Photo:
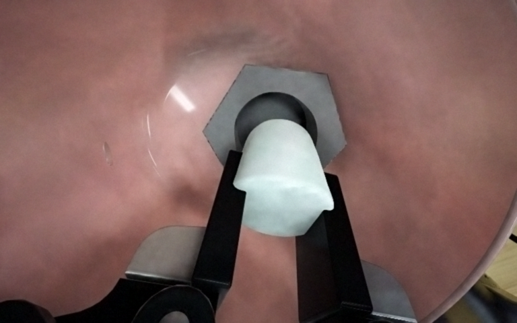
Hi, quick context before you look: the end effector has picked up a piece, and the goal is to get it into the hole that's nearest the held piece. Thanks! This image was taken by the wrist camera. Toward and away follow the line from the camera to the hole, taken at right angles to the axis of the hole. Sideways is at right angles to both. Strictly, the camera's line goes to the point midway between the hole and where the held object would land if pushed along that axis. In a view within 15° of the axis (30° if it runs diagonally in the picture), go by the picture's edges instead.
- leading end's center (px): (279, 150)
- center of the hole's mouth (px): (276, 138)
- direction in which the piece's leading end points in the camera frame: [0.08, -0.65, 0.76]
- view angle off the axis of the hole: 19°
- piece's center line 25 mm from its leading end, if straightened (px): (291, 182)
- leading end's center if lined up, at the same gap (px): (278, 142)
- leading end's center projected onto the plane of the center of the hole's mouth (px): (277, 145)
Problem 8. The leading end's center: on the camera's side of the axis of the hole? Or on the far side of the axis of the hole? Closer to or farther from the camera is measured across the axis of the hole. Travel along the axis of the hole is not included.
far side
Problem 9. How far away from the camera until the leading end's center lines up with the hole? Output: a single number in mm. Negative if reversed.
-2.8
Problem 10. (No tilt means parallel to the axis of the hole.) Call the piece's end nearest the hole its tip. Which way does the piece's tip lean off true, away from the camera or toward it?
Toward
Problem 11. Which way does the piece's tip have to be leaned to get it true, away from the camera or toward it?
Away
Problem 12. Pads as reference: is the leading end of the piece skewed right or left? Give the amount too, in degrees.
0°
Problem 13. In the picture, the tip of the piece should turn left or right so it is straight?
left
